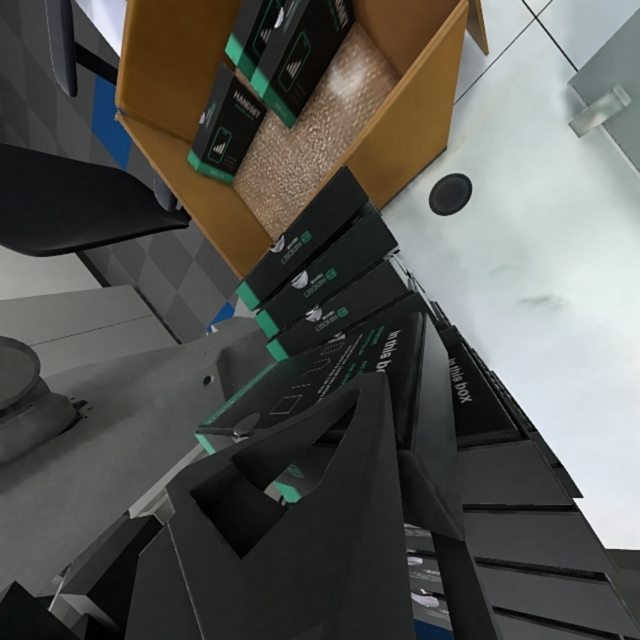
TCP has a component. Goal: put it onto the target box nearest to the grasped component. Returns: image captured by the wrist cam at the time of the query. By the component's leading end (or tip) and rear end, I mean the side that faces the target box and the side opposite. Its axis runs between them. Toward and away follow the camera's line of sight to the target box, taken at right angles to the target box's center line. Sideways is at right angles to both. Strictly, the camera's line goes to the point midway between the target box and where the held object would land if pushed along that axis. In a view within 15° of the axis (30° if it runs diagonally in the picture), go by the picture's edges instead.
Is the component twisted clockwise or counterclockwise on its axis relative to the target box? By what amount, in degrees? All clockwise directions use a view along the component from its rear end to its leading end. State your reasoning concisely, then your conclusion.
Across its leading end, its midline runs from (323, 343) to (342, 374)
Matched to the target box, that would run from (322, 344) to (344, 374)
So it's rolled about 6° clockwise
Final answer: 6° clockwise

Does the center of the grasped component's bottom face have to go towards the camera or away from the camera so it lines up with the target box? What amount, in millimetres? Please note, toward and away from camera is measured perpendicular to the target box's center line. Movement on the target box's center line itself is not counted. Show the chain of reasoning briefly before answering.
Leading end at (333, 359), target box at (345, 349)
Gap along the axis ≈ 33.0 mm
Pushed straight on, it lands at (342, 345)
Its miss has a component of 1.5 px towards the camera
Scale that way ≈ 0.71 px/mm
Offset = 1.5 / 0.71 = 2.1 mm
Final answer: 2.1 mm away

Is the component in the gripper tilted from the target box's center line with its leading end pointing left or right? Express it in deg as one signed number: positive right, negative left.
2

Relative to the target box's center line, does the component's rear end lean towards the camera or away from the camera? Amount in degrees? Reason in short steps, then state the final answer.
Leading end at (333, 359)
50 mm back along its center line: (308, 392)
If it were straight, that would be at (313, 389)
The difference has a component of 6.5 px away from the camera
At about 0.87 px/mm, that's 6.5 / 0.87 = 7.5 mm
Its rear end leans asin(7.5 / 50) = 9° that way, so its leading end points towards the camera
Final answer: 9° away

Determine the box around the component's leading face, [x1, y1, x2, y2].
[273, 312, 442, 385]

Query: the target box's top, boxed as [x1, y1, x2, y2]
[284, 289, 440, 388]

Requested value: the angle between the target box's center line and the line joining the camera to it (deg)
31

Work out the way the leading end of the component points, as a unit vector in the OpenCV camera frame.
[0.47, -0.41, 0.78]

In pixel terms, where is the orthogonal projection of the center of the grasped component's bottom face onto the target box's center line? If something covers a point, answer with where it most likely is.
(337, 363)
